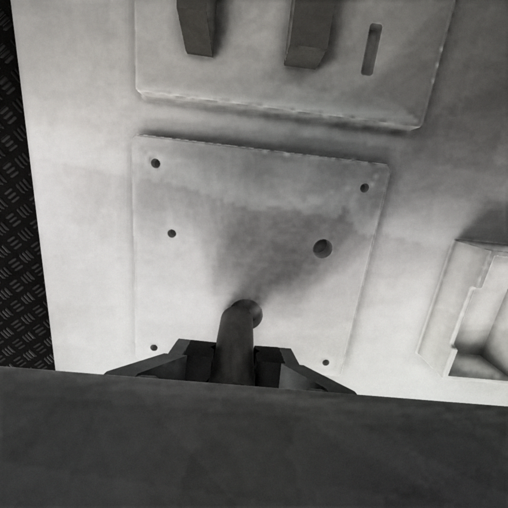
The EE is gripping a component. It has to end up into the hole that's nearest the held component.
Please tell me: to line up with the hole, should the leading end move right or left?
Right

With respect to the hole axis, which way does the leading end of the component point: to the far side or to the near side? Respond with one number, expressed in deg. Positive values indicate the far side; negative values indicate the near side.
-1

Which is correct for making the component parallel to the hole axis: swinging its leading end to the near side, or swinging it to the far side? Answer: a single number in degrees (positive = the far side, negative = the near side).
1

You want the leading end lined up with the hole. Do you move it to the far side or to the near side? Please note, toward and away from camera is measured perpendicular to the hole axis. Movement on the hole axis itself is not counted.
Near side
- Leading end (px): [236, 319]
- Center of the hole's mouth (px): [245, 315]
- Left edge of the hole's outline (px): [228, 313]
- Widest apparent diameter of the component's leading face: 32 px
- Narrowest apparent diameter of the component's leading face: 28 px
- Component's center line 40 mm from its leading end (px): [231, 381]
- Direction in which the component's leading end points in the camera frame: [-0.02, -0.29, 0.96]
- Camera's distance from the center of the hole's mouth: 13.1 cm
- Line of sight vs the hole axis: 29°
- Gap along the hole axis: 0.0007 m
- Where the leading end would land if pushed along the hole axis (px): [236, 319]
